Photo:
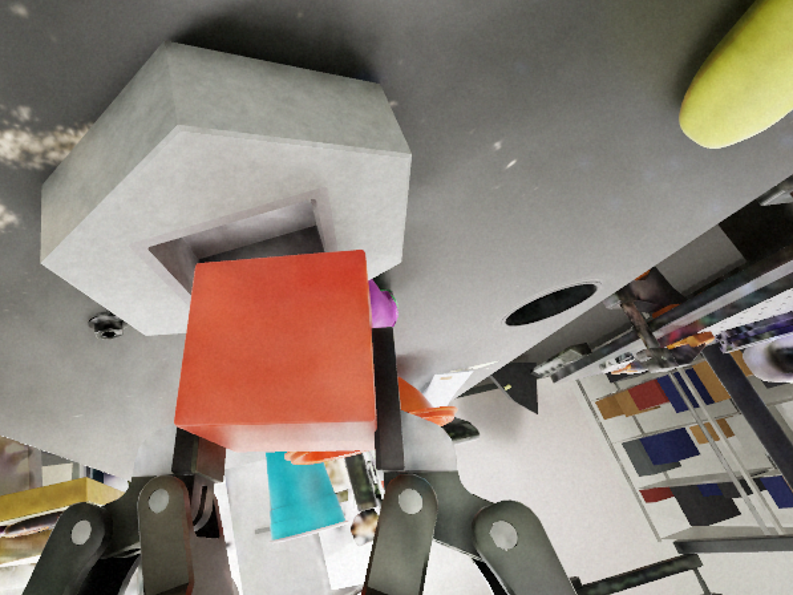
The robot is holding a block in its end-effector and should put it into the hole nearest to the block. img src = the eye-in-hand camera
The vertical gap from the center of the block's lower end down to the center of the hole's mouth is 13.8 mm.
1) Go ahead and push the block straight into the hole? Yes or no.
No. Swing the block's rear end 14.0 degrees to the right, pivoting on its leading end. Shift the block 10.6 mm to the left. Then slide it straight in.

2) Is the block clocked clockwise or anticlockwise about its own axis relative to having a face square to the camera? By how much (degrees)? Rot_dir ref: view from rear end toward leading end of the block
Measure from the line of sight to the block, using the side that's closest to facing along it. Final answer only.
Anticlockwise, 11.9 degrees
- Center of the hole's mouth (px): (252, 264)
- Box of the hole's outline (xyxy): [146, 197, 332, 312]
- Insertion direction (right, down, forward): [-0.24, -0.88, 0.42]
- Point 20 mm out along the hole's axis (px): (264, 319)
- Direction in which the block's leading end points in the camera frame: [0.01, -0.90, 0.44]
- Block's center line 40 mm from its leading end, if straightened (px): (326, 420)
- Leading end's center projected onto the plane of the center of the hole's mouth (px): (284, 256)
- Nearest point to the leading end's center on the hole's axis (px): (260, 301)
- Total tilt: 14.1 degrees
